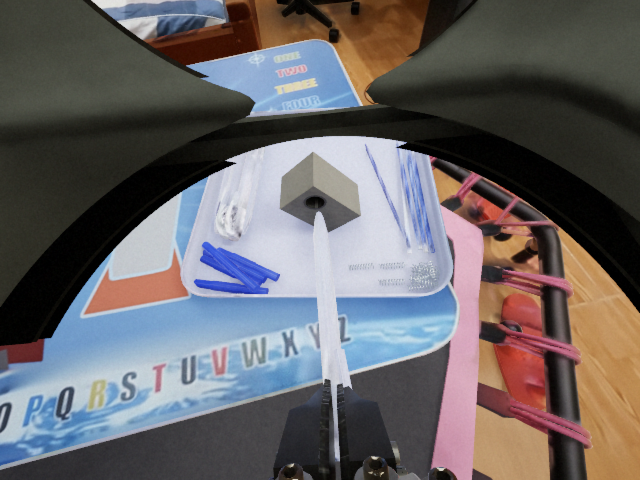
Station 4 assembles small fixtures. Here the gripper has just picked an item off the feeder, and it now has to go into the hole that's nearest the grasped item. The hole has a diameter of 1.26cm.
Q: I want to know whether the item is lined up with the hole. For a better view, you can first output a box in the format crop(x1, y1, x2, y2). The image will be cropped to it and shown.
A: crop(250, 180, 350, 280)
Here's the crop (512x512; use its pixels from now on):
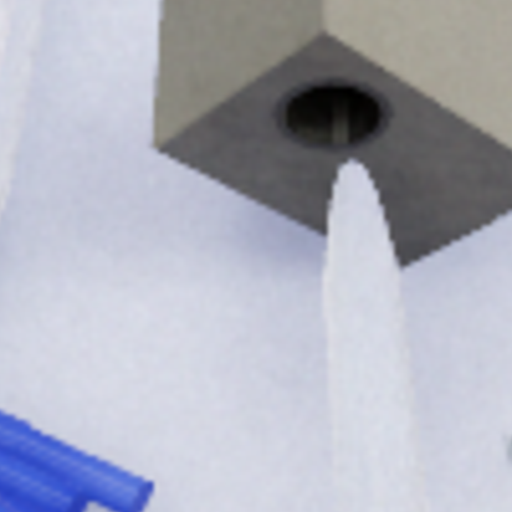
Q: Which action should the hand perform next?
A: Tilt the item's tail end 3 degrees left and 6 degrees away from the camera, pivoting on its leading end. Shift the item 2.4 mm left and 4.0 mm towards the camera. Then push it straight in.
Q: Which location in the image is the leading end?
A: (352, 169)
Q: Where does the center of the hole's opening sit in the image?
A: (332, 116)
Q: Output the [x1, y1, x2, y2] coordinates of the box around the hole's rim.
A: [284, 85, 381, 144]
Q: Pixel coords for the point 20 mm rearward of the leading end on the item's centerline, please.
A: (363, 294)
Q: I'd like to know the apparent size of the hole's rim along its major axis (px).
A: 97
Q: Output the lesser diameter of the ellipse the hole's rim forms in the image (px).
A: 59
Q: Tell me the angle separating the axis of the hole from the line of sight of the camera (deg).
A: 53
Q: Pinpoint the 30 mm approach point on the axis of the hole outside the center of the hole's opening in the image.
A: (335, 319)
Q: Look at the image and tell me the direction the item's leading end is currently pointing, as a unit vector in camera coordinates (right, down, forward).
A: [-0.07, -0.82, 0.57]
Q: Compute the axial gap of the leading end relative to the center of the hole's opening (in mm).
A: 5.7
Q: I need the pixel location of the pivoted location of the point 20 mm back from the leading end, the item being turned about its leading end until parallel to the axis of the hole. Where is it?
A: (355, 303)
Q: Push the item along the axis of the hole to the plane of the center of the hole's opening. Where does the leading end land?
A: (351, 134)
